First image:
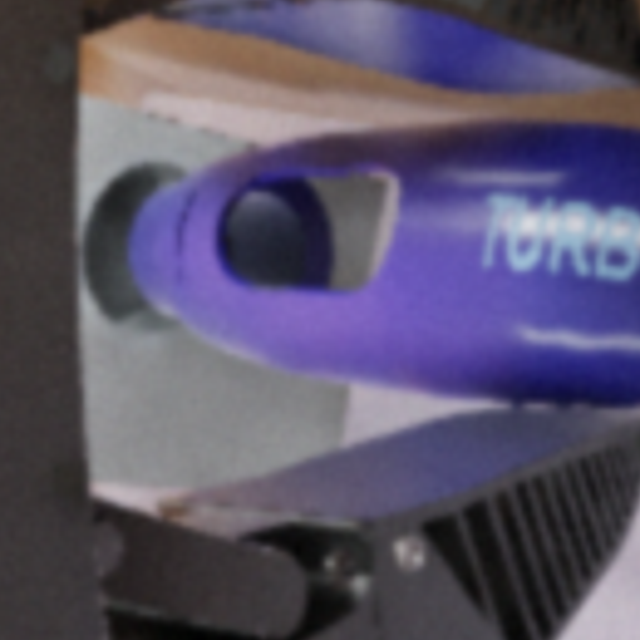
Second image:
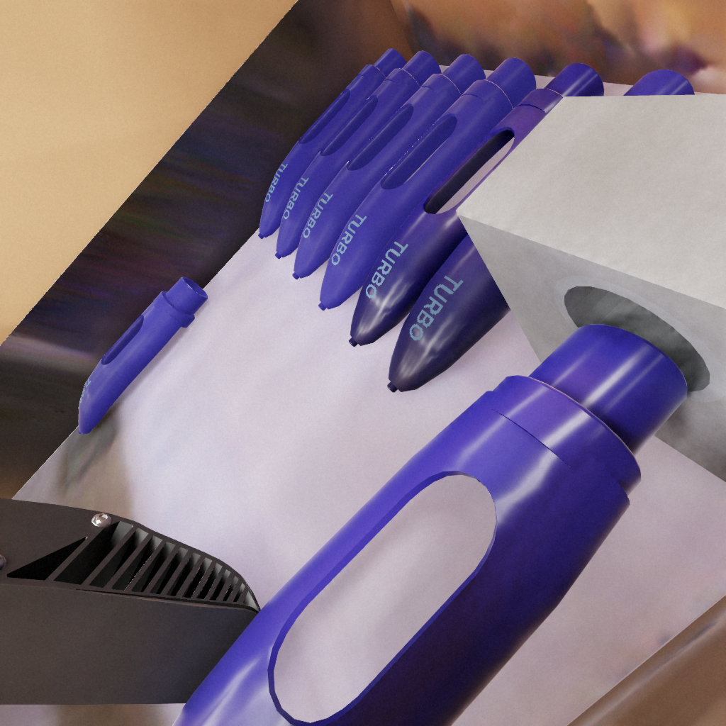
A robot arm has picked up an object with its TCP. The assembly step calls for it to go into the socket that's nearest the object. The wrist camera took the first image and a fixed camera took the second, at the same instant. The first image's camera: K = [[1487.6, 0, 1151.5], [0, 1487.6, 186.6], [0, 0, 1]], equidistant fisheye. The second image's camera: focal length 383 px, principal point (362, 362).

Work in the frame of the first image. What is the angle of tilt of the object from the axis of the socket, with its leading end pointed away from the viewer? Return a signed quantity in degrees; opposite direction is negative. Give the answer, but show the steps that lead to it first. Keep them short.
Leading end at (183, 249)
50 mm back along its center line: (324, 255)
If it were straight, that would be at (343, 291)
The difference has a component of 24.7 px toward the viewer
At about 4.8 px/mm, that's 24.7 / 4.8 = 5.1 mm
Its tail end leans asin(5.1 / 50) = 6° that way, so its leading end points away from the viewer
Answer: 6
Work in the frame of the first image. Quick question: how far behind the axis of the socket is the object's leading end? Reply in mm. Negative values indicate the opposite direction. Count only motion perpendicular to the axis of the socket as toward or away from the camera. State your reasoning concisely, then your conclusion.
The first image: leading end at (183, 249), socket at (152, 248)
The second image: leading end at (627, 361), socket at (627, 338)
Let g be the gap along the axis, d the offset away from the first image's camera, and s the offset downward in the first image
s ≈ -1.2 mm
In the first image it looks 5.8 mm out along the axis: 0.52 g + 0.85 d = 5.8
In the second image it looks 3.7 mm out along the axis: 0.93 g + 0.33 d + 0.14 s = 3.7
Solving: g = 2.2 mm, d = 5.5 mm
Answer: 5.5
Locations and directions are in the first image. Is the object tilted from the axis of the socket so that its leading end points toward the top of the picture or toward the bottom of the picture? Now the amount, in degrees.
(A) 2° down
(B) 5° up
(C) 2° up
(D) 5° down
D
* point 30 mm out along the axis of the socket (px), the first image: (239, 272)
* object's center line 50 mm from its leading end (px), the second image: (467, 532)
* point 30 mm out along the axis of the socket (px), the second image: (522, 439)
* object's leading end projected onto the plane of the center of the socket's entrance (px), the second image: (635, 354)
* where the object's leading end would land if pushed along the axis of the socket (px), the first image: (177, 248)
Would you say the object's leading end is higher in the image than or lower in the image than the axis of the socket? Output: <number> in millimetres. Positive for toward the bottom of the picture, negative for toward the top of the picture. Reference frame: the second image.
3.1
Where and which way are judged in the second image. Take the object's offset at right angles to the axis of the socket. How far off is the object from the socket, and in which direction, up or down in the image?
3.1 mm down
